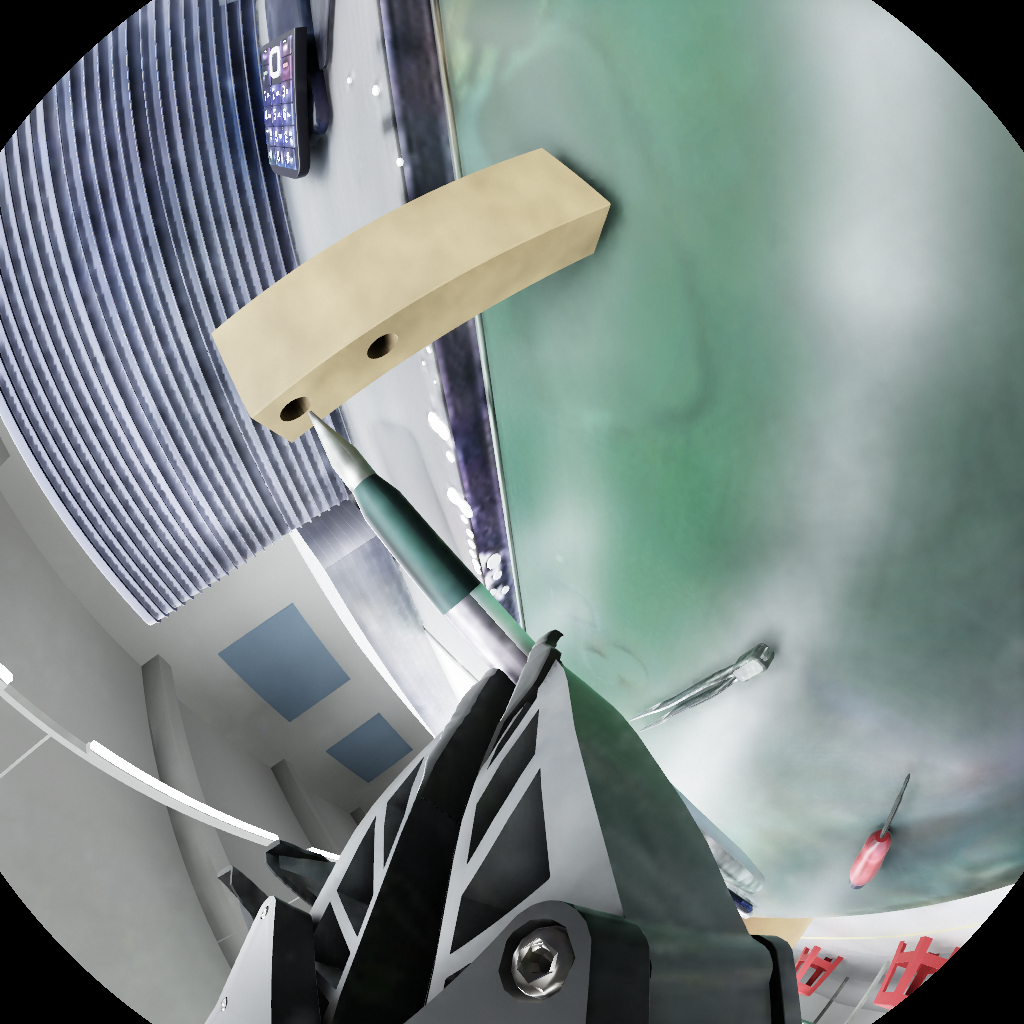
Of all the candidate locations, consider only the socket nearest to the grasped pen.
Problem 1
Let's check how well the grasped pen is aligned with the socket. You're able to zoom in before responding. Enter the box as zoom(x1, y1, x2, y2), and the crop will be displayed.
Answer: zoom(200, 340, 410, 550)
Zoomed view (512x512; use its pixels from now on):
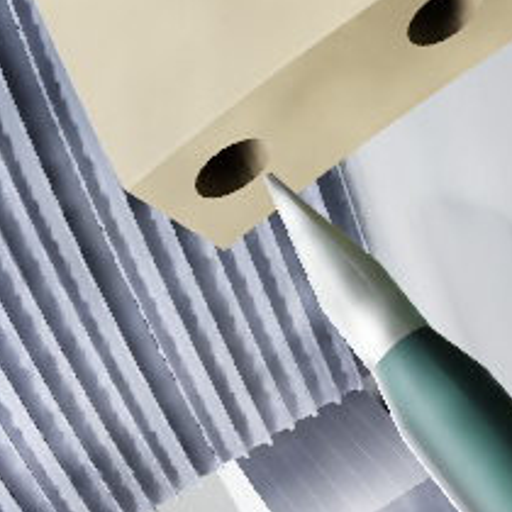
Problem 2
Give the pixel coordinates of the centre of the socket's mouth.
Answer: (233, 168)
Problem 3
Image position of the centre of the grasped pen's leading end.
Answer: (268, 176)
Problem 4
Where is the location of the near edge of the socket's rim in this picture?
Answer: (221, 149)
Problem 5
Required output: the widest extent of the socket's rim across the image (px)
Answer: 87 px
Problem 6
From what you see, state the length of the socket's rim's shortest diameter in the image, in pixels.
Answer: 43 px
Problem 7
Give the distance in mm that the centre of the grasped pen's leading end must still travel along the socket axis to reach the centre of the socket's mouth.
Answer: 3.9 mm
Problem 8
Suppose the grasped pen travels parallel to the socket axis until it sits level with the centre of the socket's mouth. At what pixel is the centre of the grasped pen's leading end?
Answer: (250, 146)
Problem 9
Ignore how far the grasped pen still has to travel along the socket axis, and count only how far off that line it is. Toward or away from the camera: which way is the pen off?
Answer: Toward the camera
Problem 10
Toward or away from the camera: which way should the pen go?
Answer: Away from the camera
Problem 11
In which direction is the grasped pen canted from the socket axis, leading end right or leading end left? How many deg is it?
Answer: left, 5°
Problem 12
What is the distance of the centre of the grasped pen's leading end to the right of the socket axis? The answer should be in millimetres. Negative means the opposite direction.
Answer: 2.5
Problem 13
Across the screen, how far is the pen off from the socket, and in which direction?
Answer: 2.5 mm to the right
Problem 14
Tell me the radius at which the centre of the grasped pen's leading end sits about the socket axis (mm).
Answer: 3.1 mm
